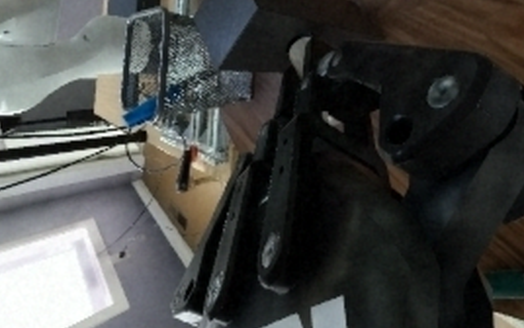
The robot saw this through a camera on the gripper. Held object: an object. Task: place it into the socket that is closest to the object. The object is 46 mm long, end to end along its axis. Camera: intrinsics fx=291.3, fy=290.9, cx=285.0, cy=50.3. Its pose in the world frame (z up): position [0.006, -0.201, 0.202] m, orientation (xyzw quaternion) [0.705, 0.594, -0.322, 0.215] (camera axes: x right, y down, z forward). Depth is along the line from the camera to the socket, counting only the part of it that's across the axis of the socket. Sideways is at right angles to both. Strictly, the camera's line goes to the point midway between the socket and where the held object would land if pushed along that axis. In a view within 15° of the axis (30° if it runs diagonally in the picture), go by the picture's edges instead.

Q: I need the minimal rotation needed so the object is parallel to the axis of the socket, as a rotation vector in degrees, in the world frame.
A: [-3, 4, -1]

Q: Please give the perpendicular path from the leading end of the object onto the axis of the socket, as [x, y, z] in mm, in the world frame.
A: [0.0, 0.0, -0.9]
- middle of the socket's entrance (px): (300, 43)
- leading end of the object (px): (301, 47)
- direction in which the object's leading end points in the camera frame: [-0.39, -0.70, 0.60]
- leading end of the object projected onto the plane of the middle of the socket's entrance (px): (299, 43)
